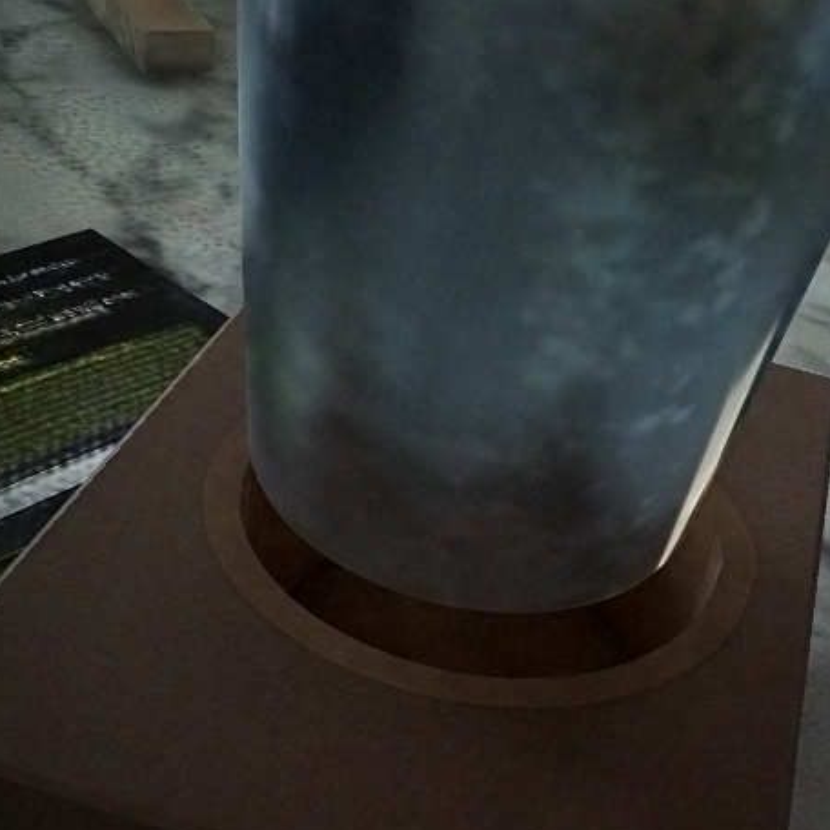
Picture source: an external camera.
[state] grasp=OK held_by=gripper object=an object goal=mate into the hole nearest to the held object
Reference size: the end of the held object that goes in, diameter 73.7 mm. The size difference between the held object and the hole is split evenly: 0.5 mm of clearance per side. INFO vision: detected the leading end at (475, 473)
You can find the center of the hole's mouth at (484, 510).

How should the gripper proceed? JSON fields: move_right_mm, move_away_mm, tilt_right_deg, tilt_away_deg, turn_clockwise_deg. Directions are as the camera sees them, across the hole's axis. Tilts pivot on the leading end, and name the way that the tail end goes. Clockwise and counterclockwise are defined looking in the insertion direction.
{"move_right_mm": 2.5, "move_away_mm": 8.6, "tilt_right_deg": -1, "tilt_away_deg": 1, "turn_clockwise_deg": 0}
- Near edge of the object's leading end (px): (447, 614)
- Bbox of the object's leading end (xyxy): [256, 354, 685, 621]
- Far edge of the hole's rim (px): (507, 386)
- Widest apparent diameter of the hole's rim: 486 px
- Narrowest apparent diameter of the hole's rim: 289 px
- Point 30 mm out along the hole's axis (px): (517, 343)
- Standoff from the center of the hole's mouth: 12 mm
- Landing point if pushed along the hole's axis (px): (462, 540)
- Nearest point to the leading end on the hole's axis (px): (497, 444)
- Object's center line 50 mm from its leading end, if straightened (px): (534, 154)
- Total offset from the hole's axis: 9 mm
